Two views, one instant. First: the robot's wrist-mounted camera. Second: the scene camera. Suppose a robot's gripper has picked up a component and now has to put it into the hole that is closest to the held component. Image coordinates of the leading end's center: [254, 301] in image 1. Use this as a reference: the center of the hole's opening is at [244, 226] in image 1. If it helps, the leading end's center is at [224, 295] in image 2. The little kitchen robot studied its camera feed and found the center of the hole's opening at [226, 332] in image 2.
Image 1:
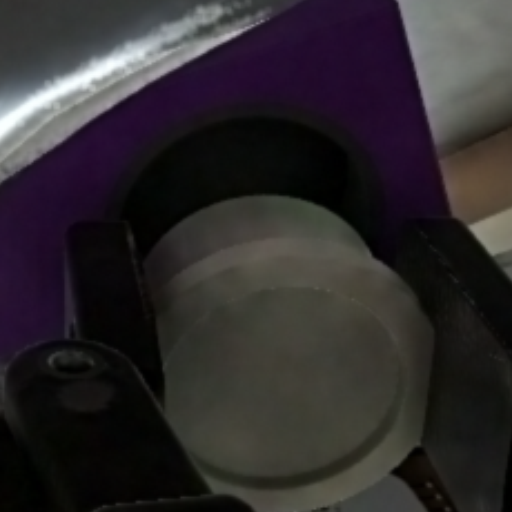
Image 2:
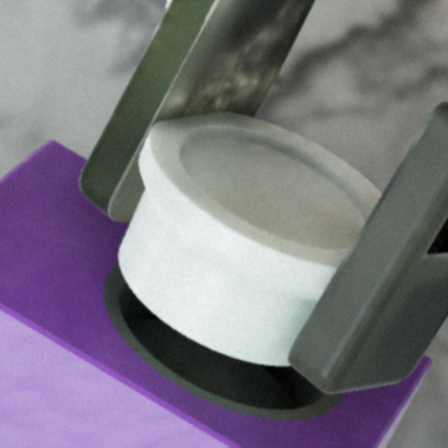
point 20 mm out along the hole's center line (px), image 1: [279, 329]
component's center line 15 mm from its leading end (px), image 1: [278, 381]
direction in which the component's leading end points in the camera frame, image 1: [-0.03, -0.44, 0.90]
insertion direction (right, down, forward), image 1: [-0.05, -0.46, 0.88]
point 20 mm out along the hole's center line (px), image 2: [288, 208]
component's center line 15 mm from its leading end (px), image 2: [271, 197]
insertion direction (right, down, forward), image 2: [-0.36, 0.82, 0.44]
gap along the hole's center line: 0.75 cm
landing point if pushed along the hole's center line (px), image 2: [201, 341]
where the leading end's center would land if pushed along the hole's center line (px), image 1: [242, 264]
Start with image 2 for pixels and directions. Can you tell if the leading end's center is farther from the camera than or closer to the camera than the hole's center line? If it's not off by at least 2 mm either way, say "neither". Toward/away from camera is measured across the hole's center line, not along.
closer
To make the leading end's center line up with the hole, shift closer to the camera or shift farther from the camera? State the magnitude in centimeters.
farther, 0.49 cm
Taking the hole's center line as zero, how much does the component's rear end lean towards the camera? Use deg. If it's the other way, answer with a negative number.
-2
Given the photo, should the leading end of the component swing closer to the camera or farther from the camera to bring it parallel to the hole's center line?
farther
